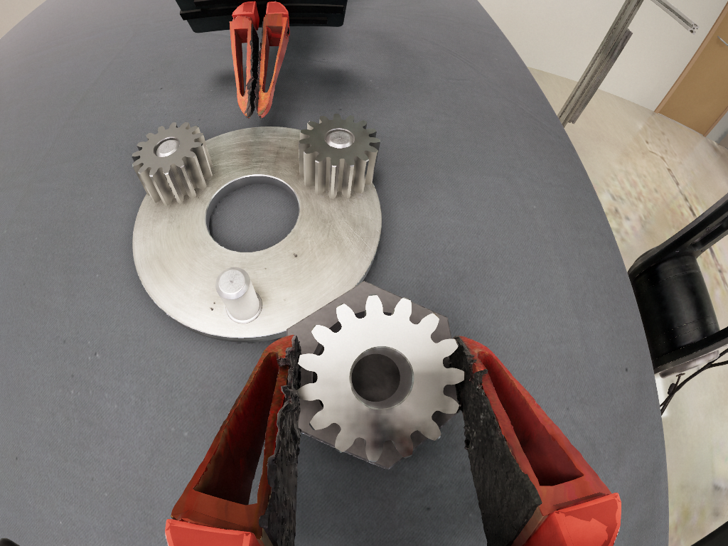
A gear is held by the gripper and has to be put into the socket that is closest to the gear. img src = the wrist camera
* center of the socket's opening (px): (376, 370)

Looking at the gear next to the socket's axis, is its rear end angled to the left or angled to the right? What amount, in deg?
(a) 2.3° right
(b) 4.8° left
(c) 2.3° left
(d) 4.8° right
b

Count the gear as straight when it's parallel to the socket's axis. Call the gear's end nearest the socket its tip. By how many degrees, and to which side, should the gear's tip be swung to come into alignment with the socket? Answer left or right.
4.8 degrees, left
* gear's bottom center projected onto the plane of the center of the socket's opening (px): (371, 383)
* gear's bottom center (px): (375, 377)
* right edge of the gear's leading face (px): (442, 377)

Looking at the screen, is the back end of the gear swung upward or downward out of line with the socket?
downward

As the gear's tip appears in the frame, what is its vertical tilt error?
Tip tilted up
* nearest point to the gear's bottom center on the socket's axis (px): (380, 363)
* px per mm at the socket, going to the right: 2.9
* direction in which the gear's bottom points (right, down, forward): [-0.03, 0.28, 0.96]

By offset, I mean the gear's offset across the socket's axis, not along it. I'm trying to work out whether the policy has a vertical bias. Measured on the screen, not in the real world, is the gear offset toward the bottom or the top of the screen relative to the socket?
Bottom

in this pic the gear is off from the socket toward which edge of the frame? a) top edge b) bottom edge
b
